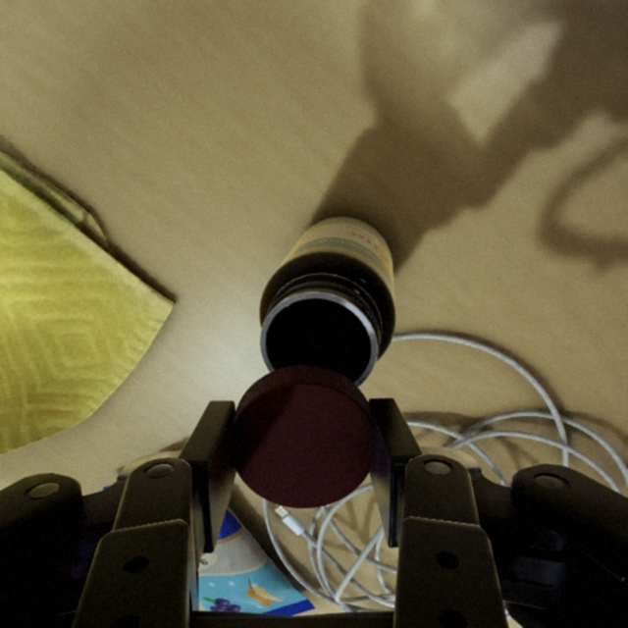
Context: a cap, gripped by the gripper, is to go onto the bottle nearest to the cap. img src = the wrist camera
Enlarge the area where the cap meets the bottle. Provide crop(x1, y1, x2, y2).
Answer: crop(130, 210, 480, 560)
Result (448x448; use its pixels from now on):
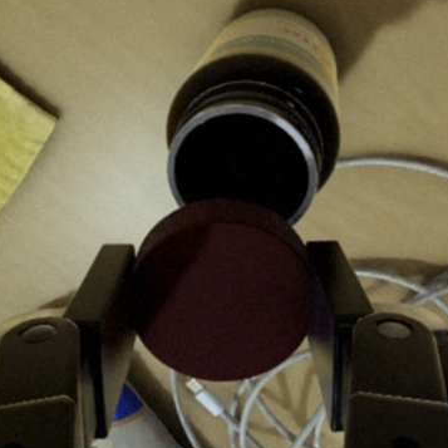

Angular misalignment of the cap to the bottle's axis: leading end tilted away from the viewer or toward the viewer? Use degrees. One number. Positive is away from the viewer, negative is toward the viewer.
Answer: 6.0

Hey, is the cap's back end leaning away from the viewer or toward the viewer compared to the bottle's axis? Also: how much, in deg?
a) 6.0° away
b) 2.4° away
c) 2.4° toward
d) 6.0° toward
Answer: d

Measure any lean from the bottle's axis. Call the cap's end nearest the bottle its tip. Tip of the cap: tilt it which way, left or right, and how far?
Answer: 7.5° to the right

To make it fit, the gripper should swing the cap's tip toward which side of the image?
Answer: Right

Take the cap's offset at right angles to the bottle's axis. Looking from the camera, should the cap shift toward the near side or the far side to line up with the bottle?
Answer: Near side

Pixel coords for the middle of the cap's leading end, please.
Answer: [222, 279]

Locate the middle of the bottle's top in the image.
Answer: [240, 177]

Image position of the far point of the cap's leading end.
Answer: [203, 350]

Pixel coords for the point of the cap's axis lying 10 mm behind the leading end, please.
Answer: [222, 305]

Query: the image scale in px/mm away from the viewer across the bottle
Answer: 3.8

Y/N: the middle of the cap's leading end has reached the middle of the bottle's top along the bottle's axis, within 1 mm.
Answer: No

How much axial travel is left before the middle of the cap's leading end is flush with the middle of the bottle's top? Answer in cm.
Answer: 1.0 cm

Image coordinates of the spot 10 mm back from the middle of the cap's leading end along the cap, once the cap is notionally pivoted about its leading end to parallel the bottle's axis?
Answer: [215, 307]

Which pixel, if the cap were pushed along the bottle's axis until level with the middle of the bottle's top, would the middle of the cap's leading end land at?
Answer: [229, 255]
